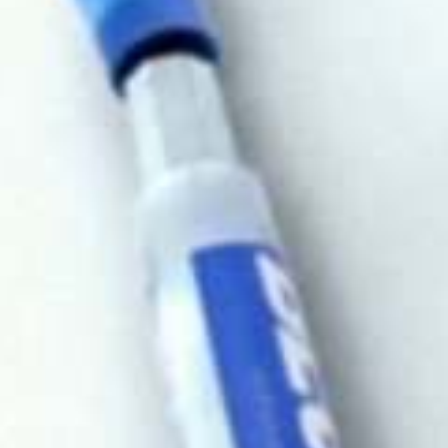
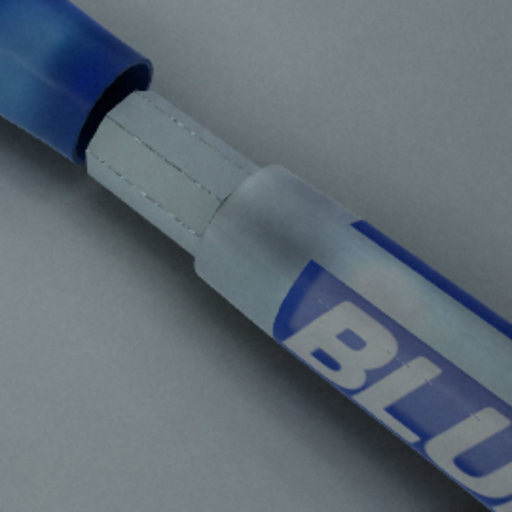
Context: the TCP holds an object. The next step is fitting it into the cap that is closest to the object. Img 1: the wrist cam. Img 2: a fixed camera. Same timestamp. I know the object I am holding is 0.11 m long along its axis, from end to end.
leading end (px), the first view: [170, 85]
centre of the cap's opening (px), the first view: [164, 67]
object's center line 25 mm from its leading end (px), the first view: [207, 240]
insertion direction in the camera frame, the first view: [-0.31, -0.79, 0.53]
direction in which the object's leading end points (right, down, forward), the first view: [-0.21, -0.81, 0.54]
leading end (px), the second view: [120, 132]
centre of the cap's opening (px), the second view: [113, 112]
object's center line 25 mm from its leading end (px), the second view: [281, 252]
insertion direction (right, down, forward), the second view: [-0.73, -0.52, 0.45]
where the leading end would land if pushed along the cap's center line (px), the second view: [107, 122]
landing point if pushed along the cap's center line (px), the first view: [165, 74]
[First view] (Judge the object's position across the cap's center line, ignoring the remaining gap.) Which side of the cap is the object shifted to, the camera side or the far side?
The far side, 1.5 mm.
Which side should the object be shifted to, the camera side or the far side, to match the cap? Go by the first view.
The camera side, 1.5 mm.
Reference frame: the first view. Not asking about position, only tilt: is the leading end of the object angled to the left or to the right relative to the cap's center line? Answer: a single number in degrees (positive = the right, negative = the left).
6.1
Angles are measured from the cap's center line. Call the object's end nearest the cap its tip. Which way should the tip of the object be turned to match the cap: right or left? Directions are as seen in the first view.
Left
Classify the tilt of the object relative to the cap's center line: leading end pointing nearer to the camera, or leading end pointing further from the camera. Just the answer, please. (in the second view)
further
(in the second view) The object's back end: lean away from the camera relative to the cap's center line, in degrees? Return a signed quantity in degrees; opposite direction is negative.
-5.9
